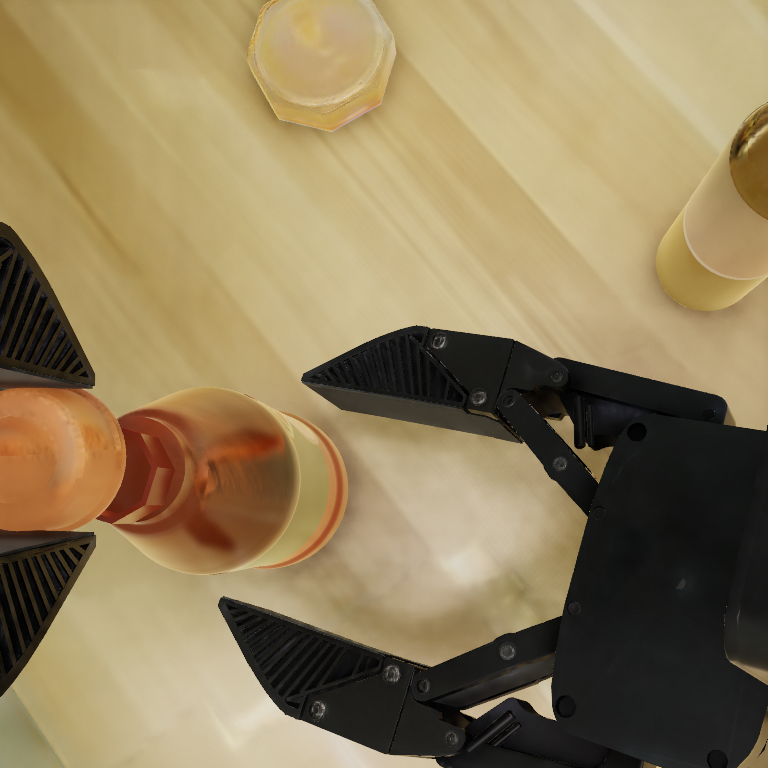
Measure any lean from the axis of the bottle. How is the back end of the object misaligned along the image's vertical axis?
Tilted down
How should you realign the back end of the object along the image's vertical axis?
Tilt it up
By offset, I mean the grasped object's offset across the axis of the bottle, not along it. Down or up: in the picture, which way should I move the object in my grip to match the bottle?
down
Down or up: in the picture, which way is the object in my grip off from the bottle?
up
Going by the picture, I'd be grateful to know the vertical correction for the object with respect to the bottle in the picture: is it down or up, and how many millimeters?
Down, 2 mm
